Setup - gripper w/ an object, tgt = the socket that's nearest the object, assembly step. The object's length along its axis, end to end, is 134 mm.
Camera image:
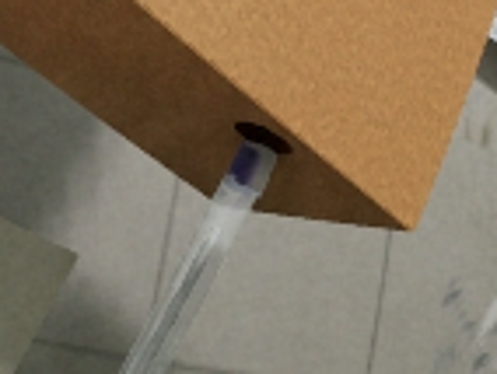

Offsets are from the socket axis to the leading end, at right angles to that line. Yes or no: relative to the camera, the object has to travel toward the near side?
Yes
